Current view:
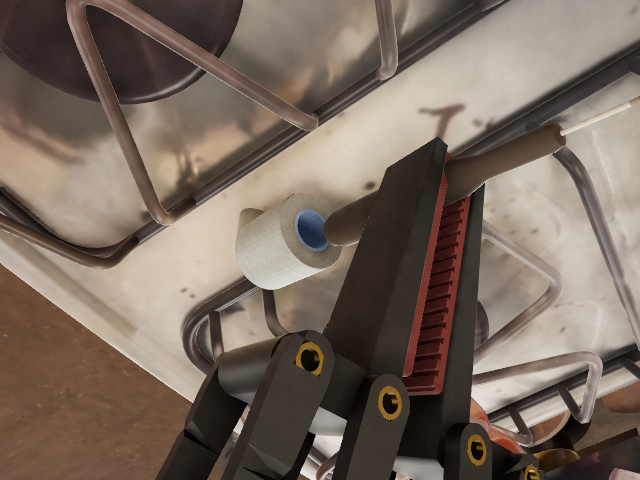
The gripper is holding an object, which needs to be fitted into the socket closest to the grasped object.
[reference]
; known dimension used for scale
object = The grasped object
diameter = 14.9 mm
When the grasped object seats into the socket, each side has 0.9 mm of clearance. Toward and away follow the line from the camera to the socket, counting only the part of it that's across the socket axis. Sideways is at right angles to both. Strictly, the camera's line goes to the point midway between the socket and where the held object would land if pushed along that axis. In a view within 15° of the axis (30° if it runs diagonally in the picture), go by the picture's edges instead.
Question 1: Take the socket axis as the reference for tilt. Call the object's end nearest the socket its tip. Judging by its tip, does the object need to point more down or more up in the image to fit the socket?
down
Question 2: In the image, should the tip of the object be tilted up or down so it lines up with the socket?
down
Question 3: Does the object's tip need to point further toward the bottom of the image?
Yes
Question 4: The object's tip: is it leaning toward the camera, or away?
away
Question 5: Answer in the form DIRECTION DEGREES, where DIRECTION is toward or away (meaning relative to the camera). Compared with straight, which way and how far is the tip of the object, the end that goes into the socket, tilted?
away 8.0
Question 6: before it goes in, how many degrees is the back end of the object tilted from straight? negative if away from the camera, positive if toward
+8.0°
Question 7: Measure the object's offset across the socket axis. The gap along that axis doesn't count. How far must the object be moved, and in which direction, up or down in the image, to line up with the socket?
4.7 mm up
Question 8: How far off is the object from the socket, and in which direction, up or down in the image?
4.7 mm down
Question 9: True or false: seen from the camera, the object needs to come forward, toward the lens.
False
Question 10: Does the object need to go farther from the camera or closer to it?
Farther from the camera, by 2.7 mm.
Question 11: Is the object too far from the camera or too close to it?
Too close to the camera, by 2.7 mm.
